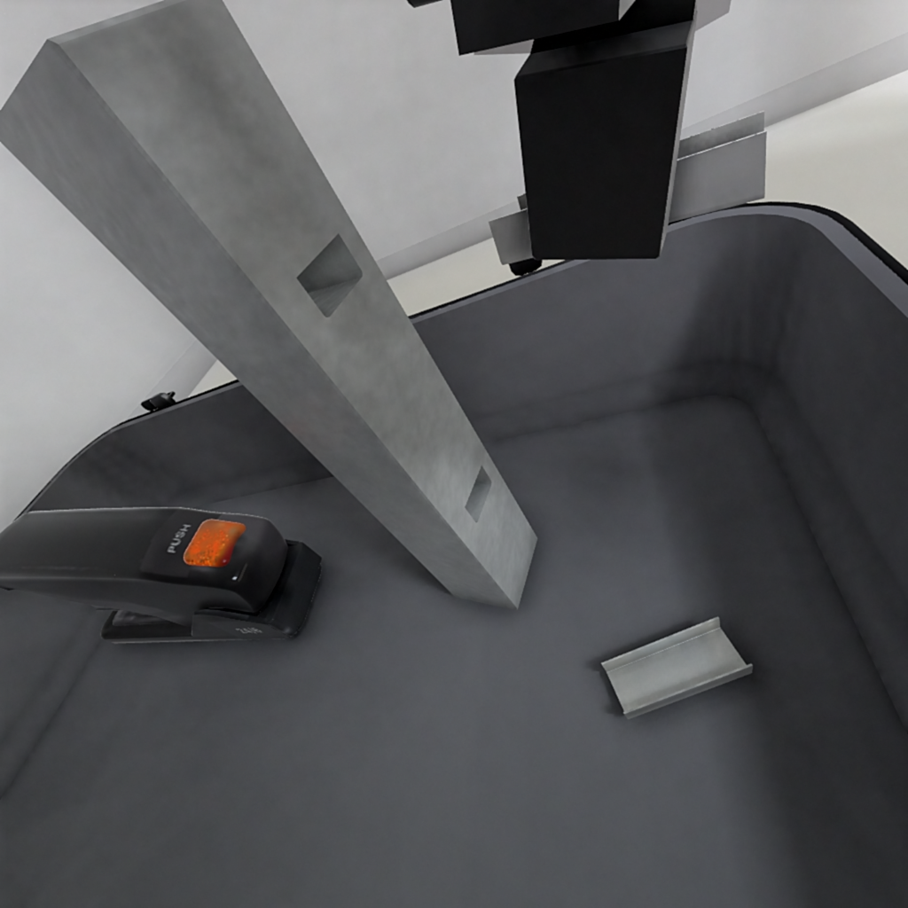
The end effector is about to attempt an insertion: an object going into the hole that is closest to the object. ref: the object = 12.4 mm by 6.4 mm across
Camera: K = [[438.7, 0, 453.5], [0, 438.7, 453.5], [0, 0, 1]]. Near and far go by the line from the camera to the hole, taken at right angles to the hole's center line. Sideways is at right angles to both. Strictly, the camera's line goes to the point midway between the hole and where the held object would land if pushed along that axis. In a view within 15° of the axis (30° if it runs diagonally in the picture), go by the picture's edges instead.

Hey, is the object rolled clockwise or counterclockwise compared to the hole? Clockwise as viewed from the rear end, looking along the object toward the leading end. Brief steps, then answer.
Across its leading end, its midline runs from [503, 208] to [516, 251]
Matched to the hole, that would run from [502, 209] to [517, 249]
So it's rolled about 10° clockwise
=> Clockwise

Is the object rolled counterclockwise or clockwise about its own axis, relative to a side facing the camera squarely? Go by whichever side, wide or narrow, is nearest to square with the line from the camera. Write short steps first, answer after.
Across its leading end, its midline runs from [503, 208] to [516, 251]
Square to the camera, that would run from [505, 207] to [514, 252]
So it's rolled about 12° counterclockwise
=> Counterclockwise

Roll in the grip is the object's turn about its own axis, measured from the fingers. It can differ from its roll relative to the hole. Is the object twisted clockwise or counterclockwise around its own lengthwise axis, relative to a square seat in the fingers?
Clockwise

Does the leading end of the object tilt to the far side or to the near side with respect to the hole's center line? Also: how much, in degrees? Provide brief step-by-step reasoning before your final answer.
If it were straight, the object would be seen about 67° from end-on
It's seen about 66° from end-on
Its rear end leans 67 - 66 = 1° to the near side, so its leading end points to the far side
=> 1° to the far side

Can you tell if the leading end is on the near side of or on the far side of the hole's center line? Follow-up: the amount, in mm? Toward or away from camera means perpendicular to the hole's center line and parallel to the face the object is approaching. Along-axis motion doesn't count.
6.9 mm to the far side

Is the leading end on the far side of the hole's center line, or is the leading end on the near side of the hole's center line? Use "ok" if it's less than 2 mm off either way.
Far side

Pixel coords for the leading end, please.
[510, 230]

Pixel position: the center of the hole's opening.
[332, 276]

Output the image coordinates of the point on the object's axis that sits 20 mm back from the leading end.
[651, 187]

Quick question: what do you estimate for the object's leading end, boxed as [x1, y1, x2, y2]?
[488, 195, 528, 267]

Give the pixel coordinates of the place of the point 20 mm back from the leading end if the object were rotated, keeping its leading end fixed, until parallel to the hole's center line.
[652, 187]

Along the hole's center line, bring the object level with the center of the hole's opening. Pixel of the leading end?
[359, 275]
